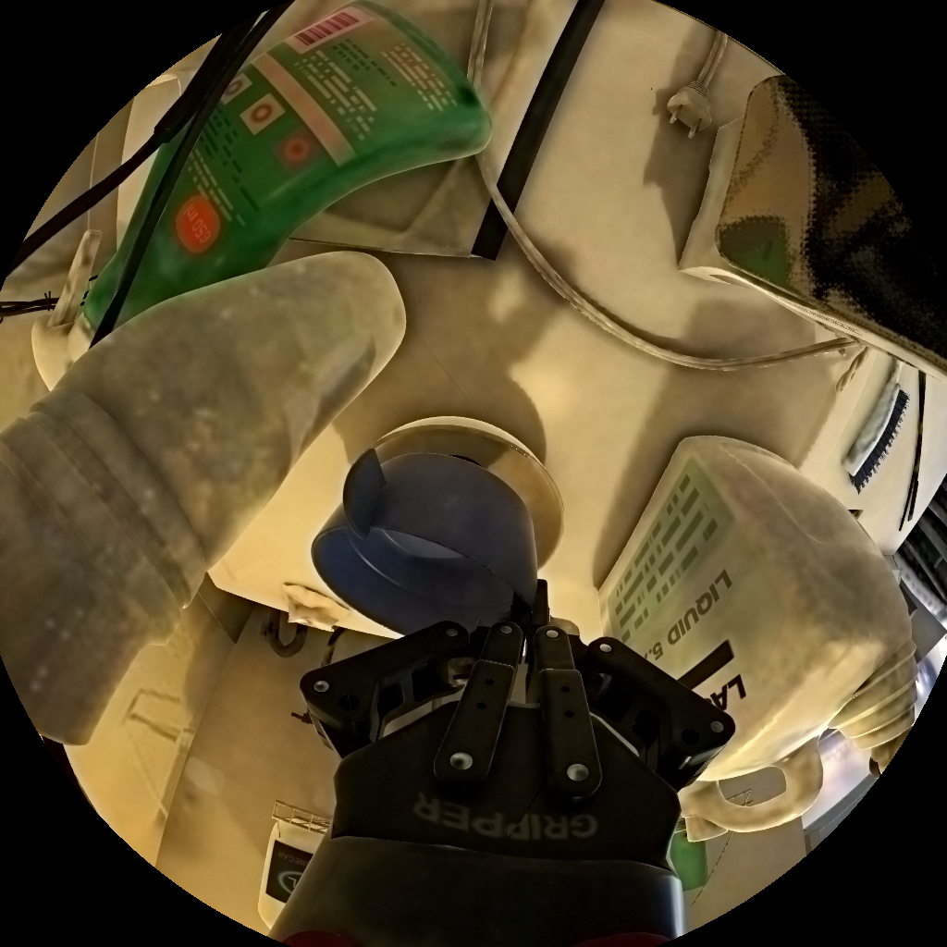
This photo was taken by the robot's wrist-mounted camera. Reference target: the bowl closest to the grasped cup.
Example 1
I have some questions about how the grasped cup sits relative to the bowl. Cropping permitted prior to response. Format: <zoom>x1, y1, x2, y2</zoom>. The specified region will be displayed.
<zoom>230, 260, 680, 710</zoom>
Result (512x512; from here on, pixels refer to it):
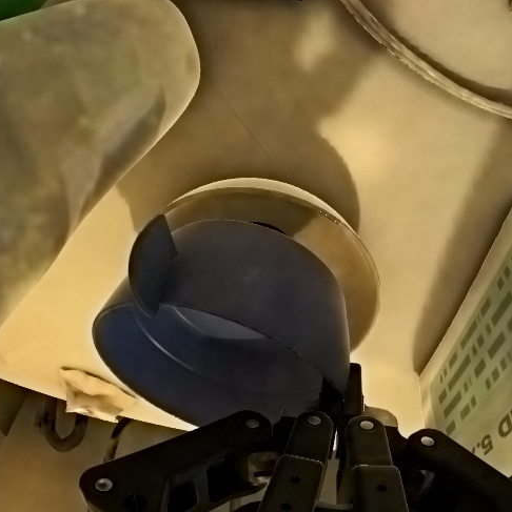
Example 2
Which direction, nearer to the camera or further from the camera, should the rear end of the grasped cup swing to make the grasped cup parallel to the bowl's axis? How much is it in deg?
nearer, 7 degrees
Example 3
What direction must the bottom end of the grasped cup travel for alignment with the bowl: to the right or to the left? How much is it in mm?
right, 3.3 mm
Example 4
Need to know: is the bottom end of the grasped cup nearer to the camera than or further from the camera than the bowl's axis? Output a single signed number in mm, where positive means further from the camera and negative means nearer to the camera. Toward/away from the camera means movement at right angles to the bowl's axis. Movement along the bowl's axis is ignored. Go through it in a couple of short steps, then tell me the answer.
Leading end at (246, 295), bowl at (251, 304)
Gap along the axis ≈ 15.0 mm
Pushed straight in, it lands at (249, 275)
Its miss has a component of 29.0 px nearer to the camera
Scale that way ≈ 1.39 px/mm
Offset = 29.0 / 1.39 = 20.9 mm
Answer: -20.9
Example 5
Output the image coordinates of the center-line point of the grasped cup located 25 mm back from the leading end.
(230, 337)
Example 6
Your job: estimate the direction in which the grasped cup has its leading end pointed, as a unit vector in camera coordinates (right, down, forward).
[0.23, -0.64, 0.73]
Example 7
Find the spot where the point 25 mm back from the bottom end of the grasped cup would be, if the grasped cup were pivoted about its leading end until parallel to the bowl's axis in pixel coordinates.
(239, 334)
